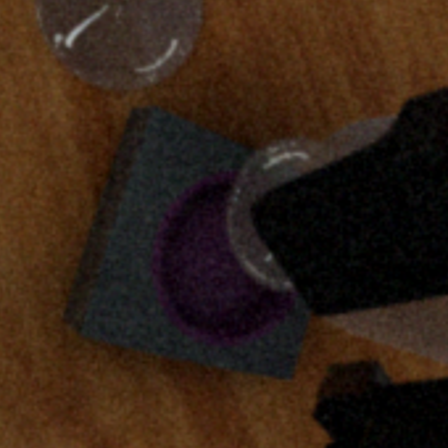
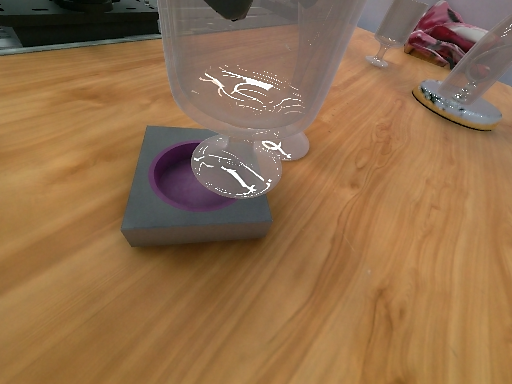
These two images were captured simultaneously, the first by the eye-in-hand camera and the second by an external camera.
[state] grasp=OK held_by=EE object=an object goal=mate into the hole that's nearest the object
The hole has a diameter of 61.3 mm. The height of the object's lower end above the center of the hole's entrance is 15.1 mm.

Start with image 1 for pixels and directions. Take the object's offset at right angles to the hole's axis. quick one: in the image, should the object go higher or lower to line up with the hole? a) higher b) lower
b
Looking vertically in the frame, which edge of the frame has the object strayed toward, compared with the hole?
The top edge
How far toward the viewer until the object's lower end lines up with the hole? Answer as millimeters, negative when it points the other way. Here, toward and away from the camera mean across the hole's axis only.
11.1
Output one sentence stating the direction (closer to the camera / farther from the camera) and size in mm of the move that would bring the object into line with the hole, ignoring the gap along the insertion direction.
Move it 11.1 mm closer to the camera.
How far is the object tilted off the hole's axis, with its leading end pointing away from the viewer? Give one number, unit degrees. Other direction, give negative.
1
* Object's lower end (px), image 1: x=292, y=214
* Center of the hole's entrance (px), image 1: x=234, y=260
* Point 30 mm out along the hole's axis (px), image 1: x=280, y=272
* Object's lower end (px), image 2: x=237, y=164
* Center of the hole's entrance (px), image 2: x=202, y=170
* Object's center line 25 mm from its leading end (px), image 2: x=242, y=131
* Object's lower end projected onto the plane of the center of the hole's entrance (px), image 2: x=235, y=180
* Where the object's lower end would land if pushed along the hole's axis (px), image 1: x=269, y=211
